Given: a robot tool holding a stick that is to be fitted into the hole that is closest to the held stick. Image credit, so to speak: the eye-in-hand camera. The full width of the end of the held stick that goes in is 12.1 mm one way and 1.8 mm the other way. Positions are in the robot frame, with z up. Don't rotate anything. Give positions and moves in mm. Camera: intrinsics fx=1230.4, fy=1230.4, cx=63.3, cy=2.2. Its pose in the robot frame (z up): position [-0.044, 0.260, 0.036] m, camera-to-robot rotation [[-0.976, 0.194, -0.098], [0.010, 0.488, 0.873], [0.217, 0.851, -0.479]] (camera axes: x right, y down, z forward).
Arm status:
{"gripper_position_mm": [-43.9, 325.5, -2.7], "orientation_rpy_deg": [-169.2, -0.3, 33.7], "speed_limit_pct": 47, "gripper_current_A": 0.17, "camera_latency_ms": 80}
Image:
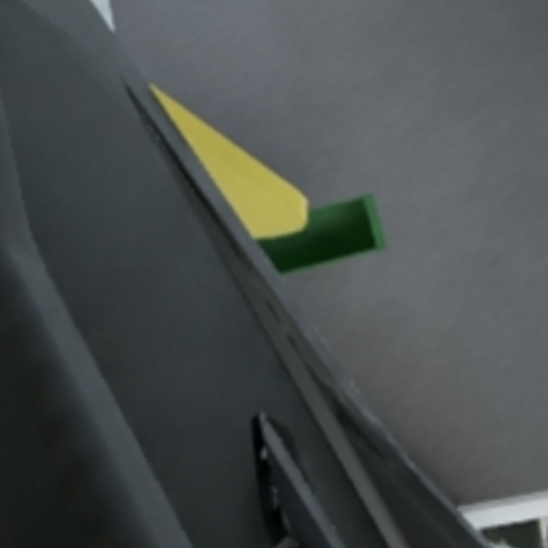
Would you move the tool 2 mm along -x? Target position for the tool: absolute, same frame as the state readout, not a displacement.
[-45.9, 325.5, -2.7]
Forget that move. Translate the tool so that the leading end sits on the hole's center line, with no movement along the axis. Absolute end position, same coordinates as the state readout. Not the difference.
[-44.0, 325.5, -2.6]
